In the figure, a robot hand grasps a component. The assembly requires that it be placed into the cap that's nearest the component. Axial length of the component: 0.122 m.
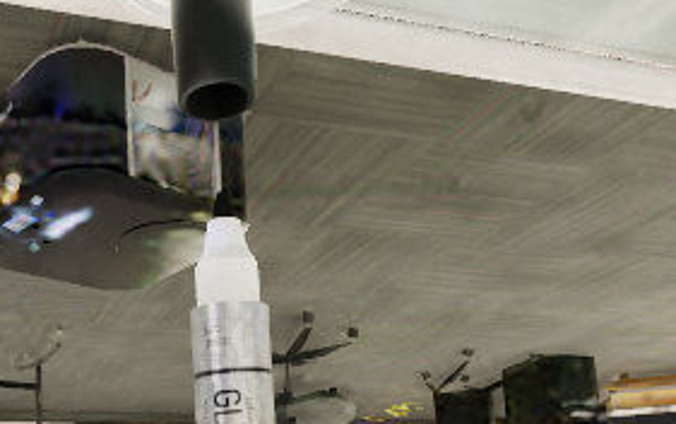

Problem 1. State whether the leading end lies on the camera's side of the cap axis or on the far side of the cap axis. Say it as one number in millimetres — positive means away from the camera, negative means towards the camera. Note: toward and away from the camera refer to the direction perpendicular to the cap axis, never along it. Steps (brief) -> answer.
Leading end at (221, 191), cap at (217, 101)
Gap along the axis ≈ 20.4 mm
Pushed straight in, it lands at (216, 97)
Its miss has a component of 4.7 px towards the camera
Scale that way ≈ 2.74 px/mm
Offset = 4.7 / 2.74 = 1.7 mm
Final answer: -1.7

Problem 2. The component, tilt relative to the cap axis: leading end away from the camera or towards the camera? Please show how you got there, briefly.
If it were straight, the component would be seen about 64° from end-on
It's seen about 70° from end-on
Its rear end leans 70 - 64 = 6° away from the camera, so its leading end points towards the camera
Final answer: towards

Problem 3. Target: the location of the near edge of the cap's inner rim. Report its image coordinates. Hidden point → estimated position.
(216, 82)

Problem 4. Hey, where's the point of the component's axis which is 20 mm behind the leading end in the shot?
(227, 289)

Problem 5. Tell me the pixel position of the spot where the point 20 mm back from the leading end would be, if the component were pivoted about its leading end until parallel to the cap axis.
(226, 286)

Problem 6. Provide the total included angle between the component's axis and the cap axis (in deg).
6
